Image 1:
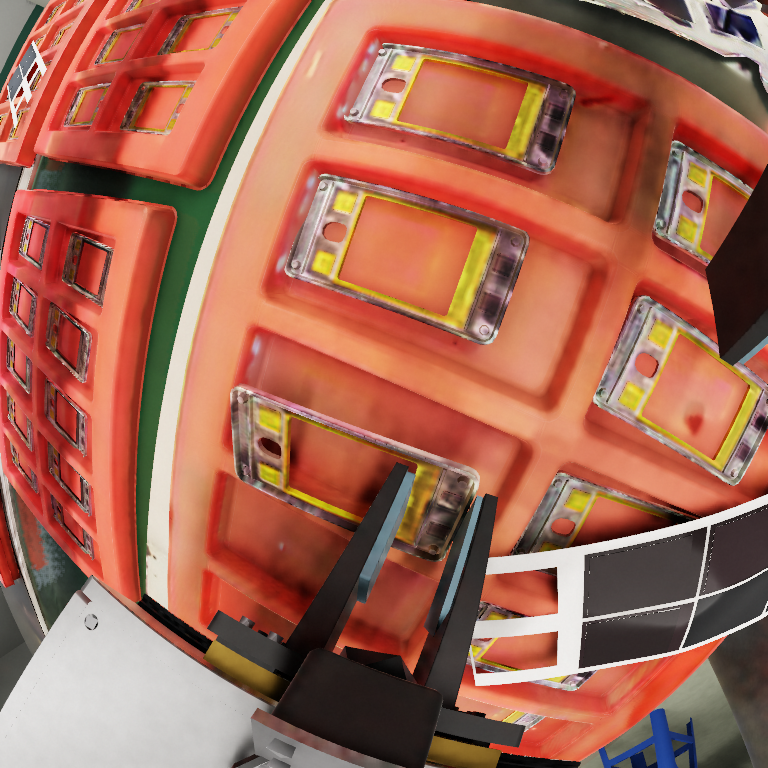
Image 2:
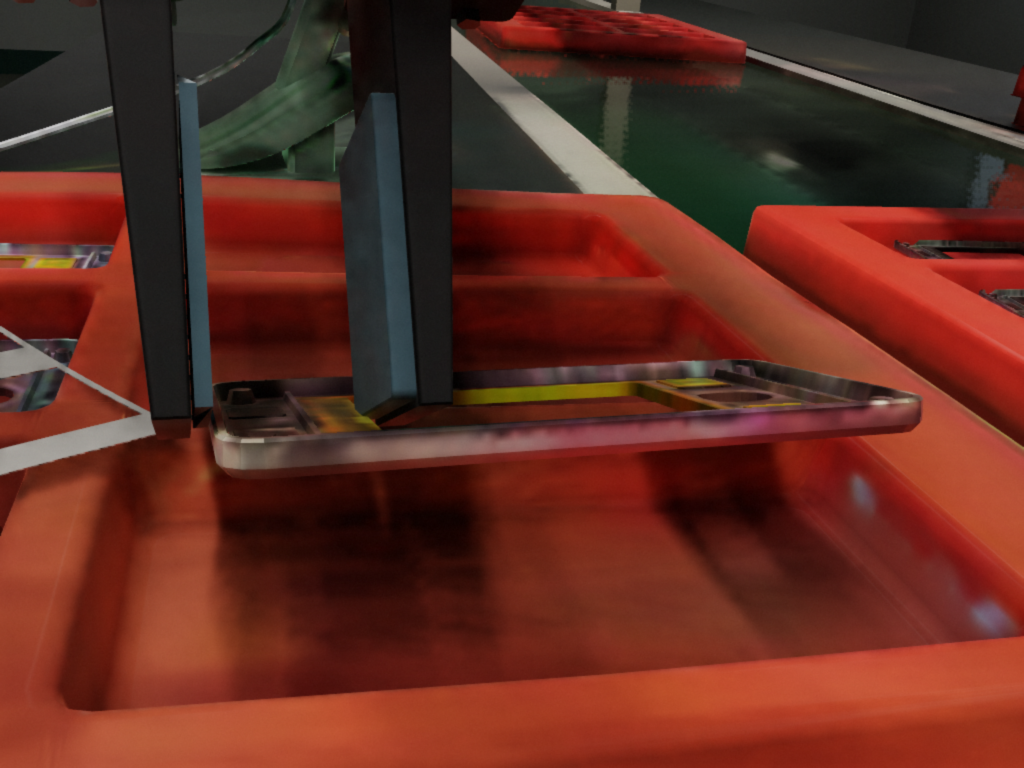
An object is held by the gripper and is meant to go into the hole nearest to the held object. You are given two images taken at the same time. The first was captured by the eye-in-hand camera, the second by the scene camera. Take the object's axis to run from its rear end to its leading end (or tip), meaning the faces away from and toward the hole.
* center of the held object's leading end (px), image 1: [340, 473]
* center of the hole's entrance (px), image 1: [359, 451]
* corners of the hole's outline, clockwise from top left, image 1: [254, 321], [541, 445], [468, 572], [222, 449]
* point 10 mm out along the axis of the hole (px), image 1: [351, 459]
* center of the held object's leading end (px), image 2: [550, 422]
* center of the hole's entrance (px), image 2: [543, 528]
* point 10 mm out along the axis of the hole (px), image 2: [549, 468]
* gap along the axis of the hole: 15 mm
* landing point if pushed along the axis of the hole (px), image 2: [541, 511]
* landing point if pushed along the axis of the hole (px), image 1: [354, 460]
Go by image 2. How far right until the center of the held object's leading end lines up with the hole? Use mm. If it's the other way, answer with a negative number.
+1
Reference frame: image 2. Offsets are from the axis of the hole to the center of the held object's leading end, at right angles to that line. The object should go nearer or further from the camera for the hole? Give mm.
Nearer, 5 mm.
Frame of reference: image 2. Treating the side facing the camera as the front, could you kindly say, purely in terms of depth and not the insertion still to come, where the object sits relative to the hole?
Behind it
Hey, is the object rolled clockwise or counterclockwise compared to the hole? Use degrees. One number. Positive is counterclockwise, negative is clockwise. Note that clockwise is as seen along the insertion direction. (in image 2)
+5
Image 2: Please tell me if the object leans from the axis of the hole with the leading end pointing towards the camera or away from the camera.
towards
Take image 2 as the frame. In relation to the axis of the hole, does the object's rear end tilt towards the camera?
no
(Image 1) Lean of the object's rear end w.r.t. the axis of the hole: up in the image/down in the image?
down
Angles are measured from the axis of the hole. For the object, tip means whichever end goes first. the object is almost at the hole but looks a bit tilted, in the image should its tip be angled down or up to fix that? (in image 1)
its tip should be angled down.
